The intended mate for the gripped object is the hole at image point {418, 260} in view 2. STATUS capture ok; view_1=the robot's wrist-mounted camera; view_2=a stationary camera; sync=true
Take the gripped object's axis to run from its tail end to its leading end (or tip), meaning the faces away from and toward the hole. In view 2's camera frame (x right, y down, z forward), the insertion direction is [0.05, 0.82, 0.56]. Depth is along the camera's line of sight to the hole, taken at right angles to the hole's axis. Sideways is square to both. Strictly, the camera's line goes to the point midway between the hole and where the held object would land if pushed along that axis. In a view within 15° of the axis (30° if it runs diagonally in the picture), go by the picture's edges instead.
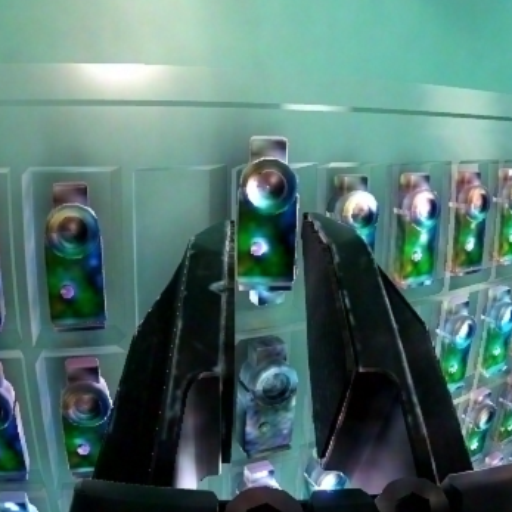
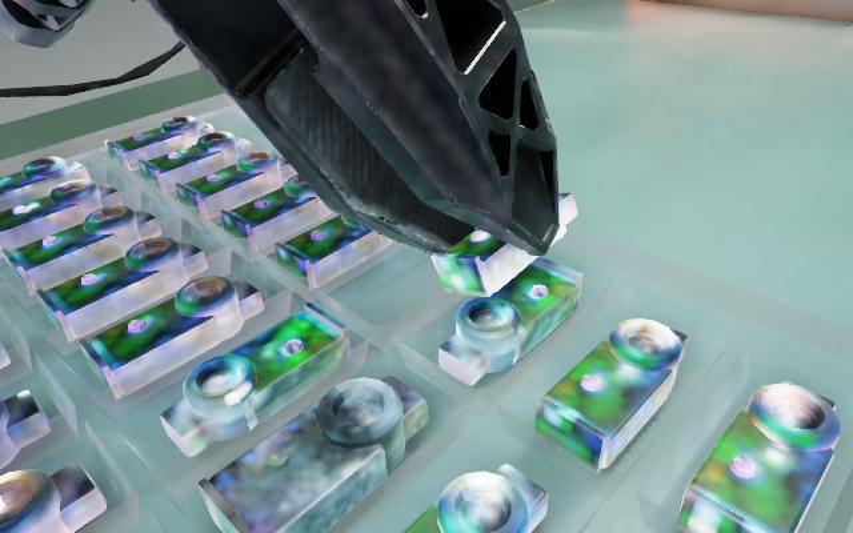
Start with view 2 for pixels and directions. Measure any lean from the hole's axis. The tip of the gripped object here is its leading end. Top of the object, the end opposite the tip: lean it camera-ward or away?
Camera-ward
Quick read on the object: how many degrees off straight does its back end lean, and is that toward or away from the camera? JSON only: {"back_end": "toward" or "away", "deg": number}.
{"back_end": "away", "deg": 11}
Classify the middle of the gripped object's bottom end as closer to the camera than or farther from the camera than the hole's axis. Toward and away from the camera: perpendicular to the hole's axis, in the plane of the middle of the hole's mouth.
Closer
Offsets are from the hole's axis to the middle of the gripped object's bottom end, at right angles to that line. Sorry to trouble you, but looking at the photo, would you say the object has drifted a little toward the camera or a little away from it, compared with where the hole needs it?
toward
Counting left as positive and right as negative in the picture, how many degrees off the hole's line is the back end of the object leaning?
18°
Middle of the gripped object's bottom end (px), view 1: (266, 209)
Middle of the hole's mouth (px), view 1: (181, 255)
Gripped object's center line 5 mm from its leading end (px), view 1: (267, 214)
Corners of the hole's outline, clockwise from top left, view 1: (132, 165), (226, 164), (225, 332), (136, 342)
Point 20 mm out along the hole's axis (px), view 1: (207, 279)
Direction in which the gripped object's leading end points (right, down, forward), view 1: [0.07, -0.12, 0.99]
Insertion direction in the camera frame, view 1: [-0.29, -0.04, 0.96]
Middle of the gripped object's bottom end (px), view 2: (519, 252)
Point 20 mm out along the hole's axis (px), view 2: (412, 174)
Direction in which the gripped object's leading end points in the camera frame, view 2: [0.35, 0.87, 0.36]
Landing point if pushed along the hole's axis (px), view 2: (518, 271)
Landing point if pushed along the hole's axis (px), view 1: (257, 206)
